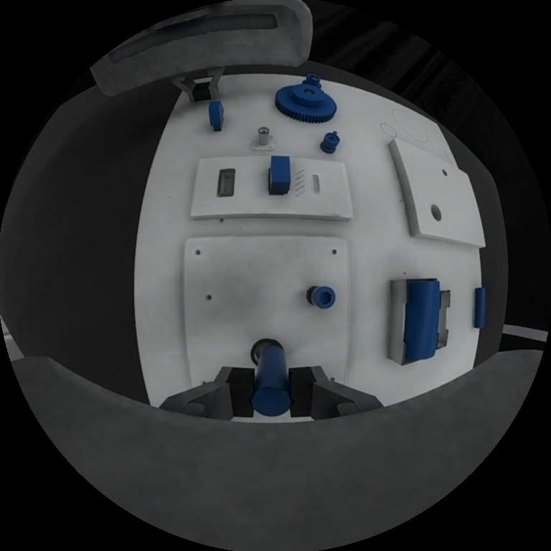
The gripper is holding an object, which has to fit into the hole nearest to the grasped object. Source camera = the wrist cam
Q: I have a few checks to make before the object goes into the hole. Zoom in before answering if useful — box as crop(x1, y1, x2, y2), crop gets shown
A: crop(220, 300, 320, 400)
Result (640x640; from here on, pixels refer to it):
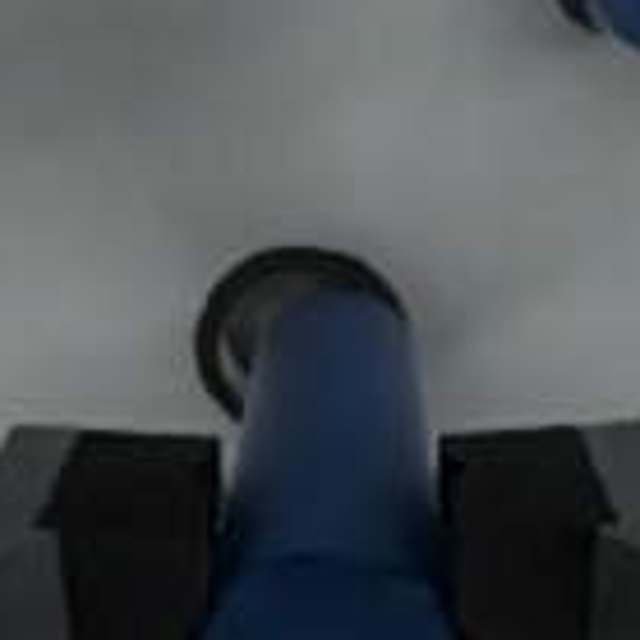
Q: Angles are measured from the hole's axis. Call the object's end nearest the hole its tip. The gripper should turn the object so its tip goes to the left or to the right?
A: So the tip goes to the left.
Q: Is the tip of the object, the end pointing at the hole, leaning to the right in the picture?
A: Yes
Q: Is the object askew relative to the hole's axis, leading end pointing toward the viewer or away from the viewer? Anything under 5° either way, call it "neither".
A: neither
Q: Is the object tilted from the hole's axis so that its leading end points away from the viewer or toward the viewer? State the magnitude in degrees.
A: Toward, 1°
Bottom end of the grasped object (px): (337, 362)
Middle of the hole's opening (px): (304, 348)
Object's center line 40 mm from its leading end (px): (330, 570)
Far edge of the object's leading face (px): (347, 433)
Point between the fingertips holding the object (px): (331, 507)
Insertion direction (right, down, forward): [-0.07, 0.06, 1.00]
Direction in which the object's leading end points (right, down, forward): [0.00, 0.04, 1.00]
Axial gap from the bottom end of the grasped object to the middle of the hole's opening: 3.5 mm
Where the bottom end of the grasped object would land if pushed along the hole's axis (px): (335, 350)
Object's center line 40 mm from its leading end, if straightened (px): (372, 557)
